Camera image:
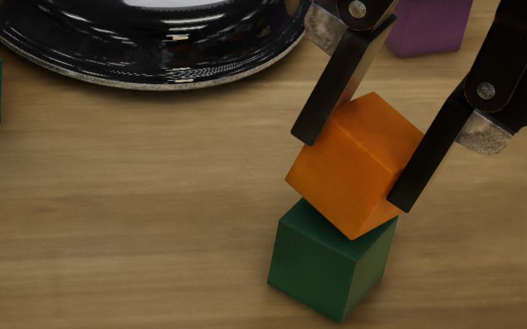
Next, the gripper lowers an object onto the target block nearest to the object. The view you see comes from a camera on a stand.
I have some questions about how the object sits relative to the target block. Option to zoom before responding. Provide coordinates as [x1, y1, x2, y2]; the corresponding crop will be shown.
[220, 129, 420, 329]
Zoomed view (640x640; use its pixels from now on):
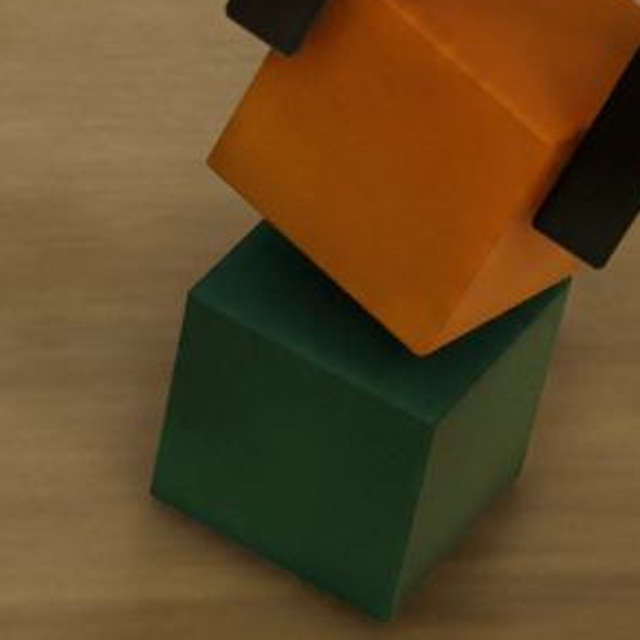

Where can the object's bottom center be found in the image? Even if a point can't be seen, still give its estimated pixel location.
(391, 219)

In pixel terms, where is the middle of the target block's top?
(382, 280)

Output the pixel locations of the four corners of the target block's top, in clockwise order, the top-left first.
(183, 290), (333, 145), (578, 271), (435, 424)

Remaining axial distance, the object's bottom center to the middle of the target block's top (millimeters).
5 mm

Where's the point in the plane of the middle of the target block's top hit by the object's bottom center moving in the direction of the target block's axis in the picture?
(381, 263)

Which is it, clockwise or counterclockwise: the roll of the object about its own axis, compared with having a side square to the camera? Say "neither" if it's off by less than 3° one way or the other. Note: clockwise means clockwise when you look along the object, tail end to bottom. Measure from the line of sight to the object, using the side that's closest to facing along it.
clockwise

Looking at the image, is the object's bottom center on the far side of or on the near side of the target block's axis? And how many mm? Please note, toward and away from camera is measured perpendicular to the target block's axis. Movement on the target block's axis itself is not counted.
2 mm to the far side

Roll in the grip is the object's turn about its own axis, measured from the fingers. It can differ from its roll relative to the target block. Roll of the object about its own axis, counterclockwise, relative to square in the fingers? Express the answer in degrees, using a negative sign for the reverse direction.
-12.8

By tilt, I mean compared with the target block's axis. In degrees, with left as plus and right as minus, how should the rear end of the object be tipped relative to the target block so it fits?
+15.5°

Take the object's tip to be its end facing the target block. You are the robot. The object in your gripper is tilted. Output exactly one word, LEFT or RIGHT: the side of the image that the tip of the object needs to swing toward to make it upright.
RIGHT

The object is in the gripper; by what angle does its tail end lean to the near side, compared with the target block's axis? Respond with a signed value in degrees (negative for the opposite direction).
-5.5

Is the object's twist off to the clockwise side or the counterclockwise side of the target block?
clockwise

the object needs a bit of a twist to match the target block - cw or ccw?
ccw
